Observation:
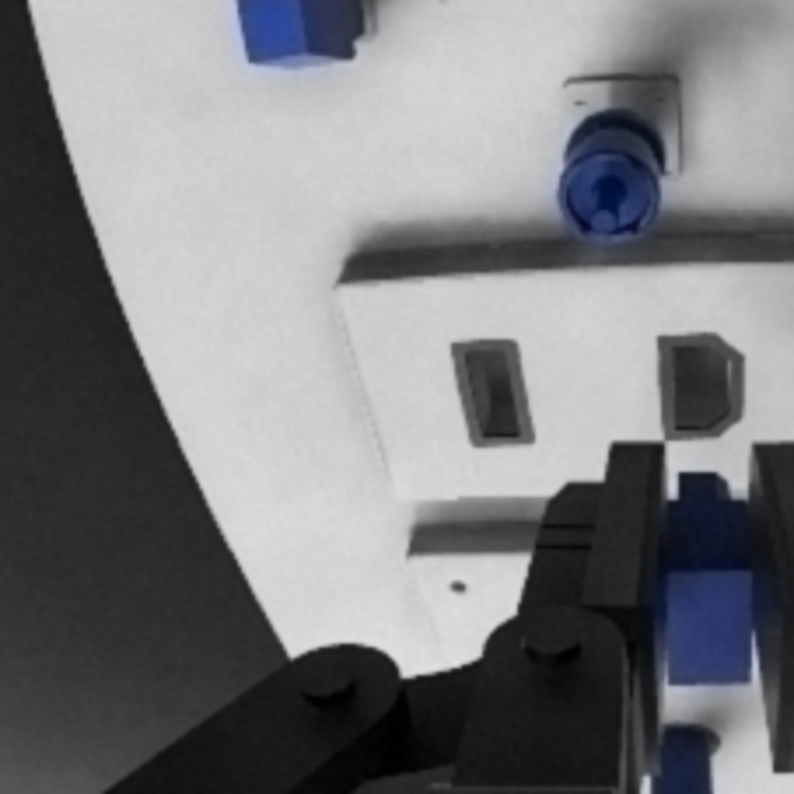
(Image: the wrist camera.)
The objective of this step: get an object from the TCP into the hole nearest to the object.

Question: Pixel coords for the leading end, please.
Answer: x=702, y=516
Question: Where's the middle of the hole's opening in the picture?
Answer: x=702, y=389
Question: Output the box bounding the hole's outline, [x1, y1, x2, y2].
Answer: [674, 347, 728, 429]
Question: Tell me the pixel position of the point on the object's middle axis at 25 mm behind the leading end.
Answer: x=709, y=627
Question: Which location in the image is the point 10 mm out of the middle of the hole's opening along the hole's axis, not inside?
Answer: x=703, y=425
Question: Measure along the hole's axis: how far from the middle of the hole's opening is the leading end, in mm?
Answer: 27.5 mm
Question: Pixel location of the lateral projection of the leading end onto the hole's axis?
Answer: x=705, y=498
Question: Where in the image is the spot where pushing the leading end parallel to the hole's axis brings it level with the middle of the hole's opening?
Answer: x=699, y=406
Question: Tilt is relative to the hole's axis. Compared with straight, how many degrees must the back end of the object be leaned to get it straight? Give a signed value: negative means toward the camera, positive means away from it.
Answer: +8°
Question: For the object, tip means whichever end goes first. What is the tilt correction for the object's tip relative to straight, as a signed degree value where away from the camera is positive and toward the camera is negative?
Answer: -8°
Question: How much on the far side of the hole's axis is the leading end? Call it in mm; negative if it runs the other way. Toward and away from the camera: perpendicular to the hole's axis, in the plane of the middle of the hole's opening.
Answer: 3.8
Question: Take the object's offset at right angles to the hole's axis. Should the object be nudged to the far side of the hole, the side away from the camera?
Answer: No
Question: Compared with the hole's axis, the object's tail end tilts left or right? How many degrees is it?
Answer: right, 1 deg
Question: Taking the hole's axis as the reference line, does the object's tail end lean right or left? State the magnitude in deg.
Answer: right, 1 deg
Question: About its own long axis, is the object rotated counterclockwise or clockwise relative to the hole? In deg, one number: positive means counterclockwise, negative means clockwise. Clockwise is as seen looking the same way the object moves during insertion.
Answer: -2
